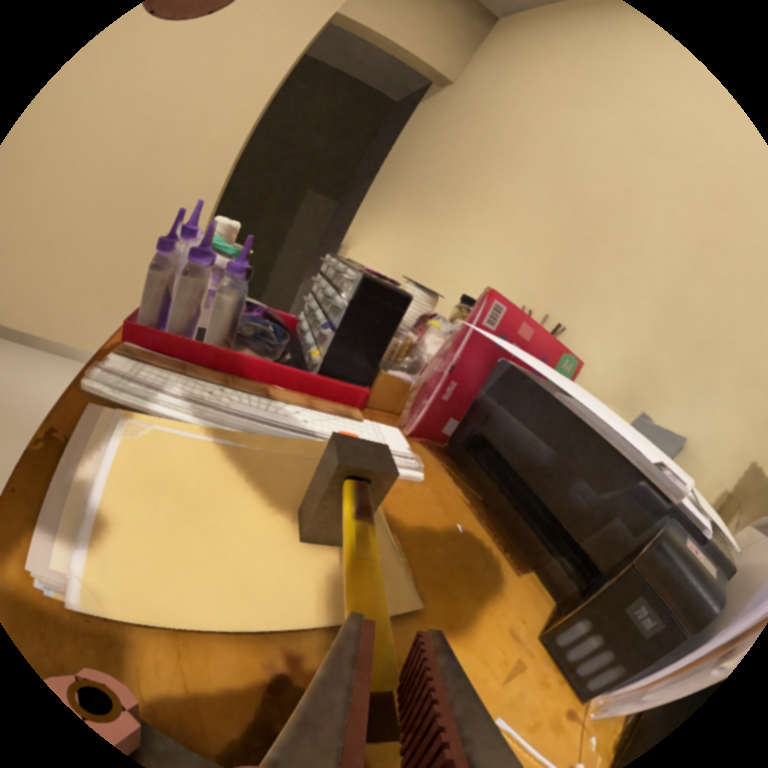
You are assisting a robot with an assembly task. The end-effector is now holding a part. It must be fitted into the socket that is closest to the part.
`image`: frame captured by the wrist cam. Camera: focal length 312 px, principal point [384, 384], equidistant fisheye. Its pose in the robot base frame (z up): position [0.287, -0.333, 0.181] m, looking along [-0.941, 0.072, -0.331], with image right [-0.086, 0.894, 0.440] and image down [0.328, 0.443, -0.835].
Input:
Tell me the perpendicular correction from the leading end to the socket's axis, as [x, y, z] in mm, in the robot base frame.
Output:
[-0.6, 1.7, -1.6]
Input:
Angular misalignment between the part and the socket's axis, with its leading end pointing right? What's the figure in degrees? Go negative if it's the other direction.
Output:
5
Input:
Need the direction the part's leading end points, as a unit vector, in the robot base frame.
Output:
[-0.98, -0.14, -0.16]
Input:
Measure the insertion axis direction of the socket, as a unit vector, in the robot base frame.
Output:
[-0.94, -0.35, 0.00]
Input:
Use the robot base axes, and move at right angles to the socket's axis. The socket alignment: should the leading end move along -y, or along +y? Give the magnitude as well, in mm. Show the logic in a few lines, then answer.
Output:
Move right ≈ 0.6 mm, along [-0.29, 0.79, 0.54]
Move farther from the camera ≈ 2.3 mm, along [-0.19, 0.50, -0.84]
y: 0.6 × 0.79 + 2.3 × 0.5 = 1.6 mm
Final answer: +y, 1.6 mm
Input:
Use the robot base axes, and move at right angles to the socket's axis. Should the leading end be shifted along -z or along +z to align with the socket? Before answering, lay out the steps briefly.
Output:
Move right ≈ 0.6 mm, along [-0.29, 0.79, 0.54]
Move farther from the camera ≈ 2.3 mm, along [-0.19, 0.50, -0.84]
z: 0.6 × 0.54 + 2.3 × -0.84 = -1.6 mm
Final answer: -z
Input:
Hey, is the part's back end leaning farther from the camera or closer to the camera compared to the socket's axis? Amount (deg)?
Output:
closer, 14°
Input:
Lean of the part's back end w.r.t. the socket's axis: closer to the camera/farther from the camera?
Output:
closer
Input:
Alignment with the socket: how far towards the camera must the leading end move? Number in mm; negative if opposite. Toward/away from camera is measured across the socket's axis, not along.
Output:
-2.3
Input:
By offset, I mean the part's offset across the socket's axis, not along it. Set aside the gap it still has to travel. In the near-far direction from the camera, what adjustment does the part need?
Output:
Move it farther from the camera.
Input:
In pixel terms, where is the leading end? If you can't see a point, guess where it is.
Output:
[355, 485]
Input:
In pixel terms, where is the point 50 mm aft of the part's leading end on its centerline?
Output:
[360, 550]
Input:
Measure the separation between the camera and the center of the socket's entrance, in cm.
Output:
17.4 cm
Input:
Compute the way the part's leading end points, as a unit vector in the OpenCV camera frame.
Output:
[-0.12, -0.25, 0.96]
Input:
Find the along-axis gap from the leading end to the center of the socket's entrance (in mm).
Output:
3.1 mm
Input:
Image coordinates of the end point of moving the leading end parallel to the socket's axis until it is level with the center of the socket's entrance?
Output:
[354, 481]
